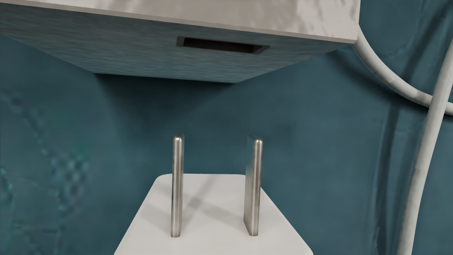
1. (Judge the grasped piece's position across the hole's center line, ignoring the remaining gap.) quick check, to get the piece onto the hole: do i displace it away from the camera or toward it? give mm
away from the camera, 9.0 mm
